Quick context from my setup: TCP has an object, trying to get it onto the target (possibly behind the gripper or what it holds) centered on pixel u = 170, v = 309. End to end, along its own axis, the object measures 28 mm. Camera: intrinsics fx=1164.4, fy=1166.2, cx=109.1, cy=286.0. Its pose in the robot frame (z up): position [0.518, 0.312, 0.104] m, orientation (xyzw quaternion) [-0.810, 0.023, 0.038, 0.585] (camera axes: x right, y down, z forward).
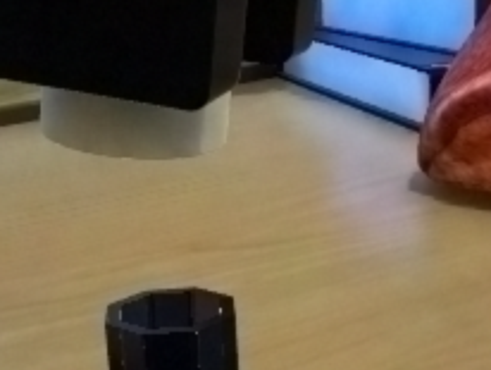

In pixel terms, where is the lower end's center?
x=132, y=134
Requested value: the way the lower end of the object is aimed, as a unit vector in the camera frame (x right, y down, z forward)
[-0.06, 0.92, 0.39]
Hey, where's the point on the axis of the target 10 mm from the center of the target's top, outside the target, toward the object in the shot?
x=162, y=211
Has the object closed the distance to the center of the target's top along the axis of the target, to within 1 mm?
no
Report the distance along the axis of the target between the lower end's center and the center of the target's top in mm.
17.4 mm
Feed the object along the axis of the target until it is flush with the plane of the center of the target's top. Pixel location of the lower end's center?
x=147, y=306
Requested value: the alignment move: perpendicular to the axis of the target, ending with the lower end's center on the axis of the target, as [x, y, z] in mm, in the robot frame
[2.3, -1.5, 0.0]
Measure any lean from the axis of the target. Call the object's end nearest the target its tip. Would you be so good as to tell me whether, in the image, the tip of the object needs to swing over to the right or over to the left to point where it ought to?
It needs to swing 8.5° over to the right.
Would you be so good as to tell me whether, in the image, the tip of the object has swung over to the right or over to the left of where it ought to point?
It has swung 8.5° over to the left.
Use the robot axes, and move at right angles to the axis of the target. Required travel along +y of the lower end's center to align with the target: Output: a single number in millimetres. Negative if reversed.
-1.5
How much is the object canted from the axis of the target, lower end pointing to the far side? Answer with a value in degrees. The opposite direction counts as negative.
4.5
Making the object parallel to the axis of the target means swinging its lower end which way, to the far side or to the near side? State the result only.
near side
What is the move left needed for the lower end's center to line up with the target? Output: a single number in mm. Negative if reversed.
-2.3
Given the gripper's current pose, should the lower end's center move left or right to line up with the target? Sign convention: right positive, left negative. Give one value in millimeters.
2.3
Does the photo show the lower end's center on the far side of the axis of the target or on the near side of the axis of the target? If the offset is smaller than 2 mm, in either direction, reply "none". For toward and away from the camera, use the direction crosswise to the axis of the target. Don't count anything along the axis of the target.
none
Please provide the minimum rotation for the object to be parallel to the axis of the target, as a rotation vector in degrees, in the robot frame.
[-5, -8, 0]
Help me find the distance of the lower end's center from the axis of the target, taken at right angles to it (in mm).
2.7 mm
